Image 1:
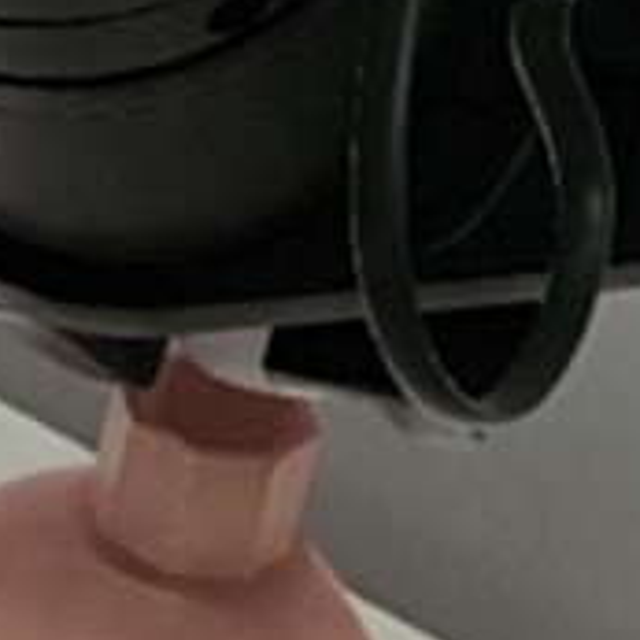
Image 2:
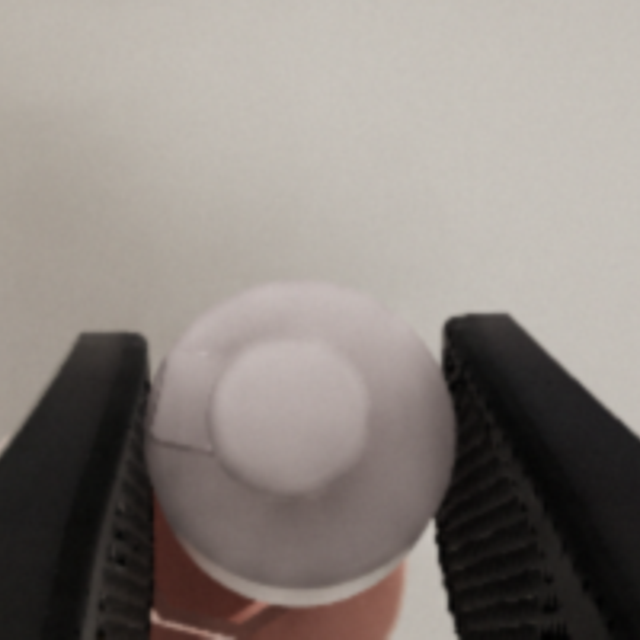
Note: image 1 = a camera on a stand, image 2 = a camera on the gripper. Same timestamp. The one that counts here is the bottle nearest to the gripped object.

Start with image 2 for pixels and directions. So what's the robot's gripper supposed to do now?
Tilt the gripped object's tail end 10° right and 5° toward the bottom of the picture, pivoting on its leading end. Move the gripped object 5.5 mm left and 5.2 mm toward the bottom of the picture. Then push it straight on.
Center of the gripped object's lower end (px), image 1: [303, 348]
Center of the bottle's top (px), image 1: [219, 403]
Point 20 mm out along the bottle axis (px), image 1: [263, 228]
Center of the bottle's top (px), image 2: [227, 524]
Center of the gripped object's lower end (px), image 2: [297, 461]
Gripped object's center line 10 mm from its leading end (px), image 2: [299, 436]
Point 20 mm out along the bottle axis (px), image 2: [261, 506]
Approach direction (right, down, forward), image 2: [-0.17, 0.31, 0.94]
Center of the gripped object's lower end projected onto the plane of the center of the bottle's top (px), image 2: [285, 468]
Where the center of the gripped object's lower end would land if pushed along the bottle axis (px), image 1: [290, 400]
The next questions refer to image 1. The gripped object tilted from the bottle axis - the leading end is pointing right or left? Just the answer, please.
Right
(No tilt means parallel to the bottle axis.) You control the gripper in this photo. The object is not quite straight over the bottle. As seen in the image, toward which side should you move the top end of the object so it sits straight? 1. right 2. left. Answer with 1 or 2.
1
